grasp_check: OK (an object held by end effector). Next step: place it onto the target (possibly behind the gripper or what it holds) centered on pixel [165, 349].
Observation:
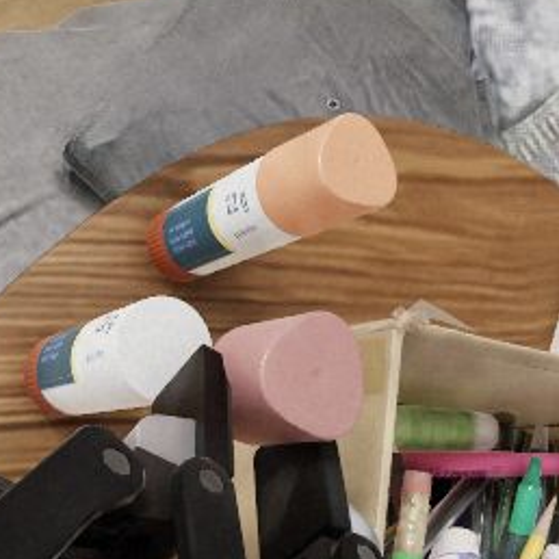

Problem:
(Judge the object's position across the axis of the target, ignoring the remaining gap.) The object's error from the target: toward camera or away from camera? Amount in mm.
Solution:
Away from camera, 8 mm.
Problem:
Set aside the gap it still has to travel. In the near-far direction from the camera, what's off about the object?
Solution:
It's too far from the camera.
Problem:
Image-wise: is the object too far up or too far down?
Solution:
Too far down
